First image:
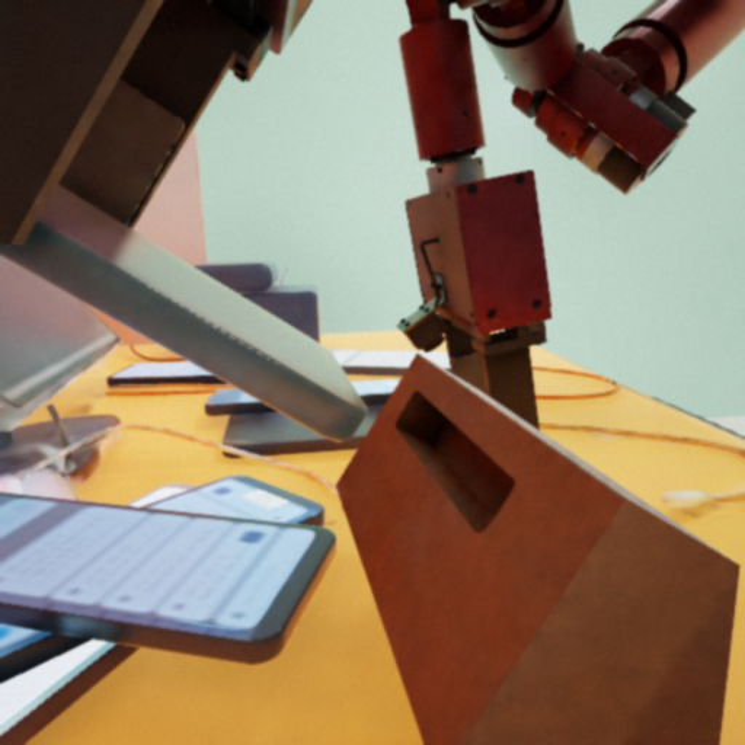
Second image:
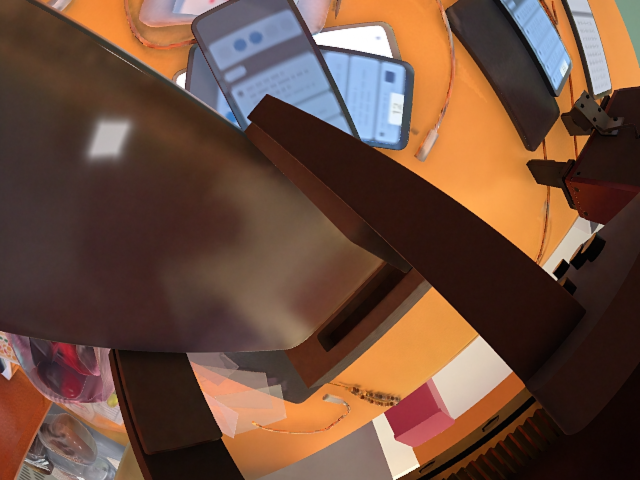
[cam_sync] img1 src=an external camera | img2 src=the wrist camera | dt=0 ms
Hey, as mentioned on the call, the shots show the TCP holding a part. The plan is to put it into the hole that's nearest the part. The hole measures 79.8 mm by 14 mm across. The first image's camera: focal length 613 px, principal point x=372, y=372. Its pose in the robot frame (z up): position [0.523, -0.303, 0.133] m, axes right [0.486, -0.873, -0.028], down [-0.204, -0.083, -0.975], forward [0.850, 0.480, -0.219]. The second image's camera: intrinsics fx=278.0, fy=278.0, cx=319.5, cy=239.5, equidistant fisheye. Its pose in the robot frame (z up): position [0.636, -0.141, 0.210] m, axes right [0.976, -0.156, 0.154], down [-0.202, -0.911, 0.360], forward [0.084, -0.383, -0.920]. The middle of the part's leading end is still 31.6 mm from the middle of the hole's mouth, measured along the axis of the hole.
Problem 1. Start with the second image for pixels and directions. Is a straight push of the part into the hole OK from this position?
Yes. It's lined up and straight, so slide it straight in.
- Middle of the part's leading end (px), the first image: x=340, y=391
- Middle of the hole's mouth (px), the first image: x=440, y=446
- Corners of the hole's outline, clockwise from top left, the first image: x=415, y=389, x=517, y=482, x=480, y=539, x=393, y=424
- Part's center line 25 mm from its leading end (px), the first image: x=254, y=340
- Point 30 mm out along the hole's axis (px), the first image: x=346, y=393
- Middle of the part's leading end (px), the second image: x=338, y=298
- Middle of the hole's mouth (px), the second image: x=363, y=302
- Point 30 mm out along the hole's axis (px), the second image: x=340, y=298
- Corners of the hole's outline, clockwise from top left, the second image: x=401, y=246, x=418, y=262, x=327, y=353, x=315, y=336
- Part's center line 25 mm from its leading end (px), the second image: x=311, y=293
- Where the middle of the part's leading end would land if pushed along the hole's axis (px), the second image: x=363, y=302
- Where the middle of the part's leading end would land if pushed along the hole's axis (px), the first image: x=440, y=446
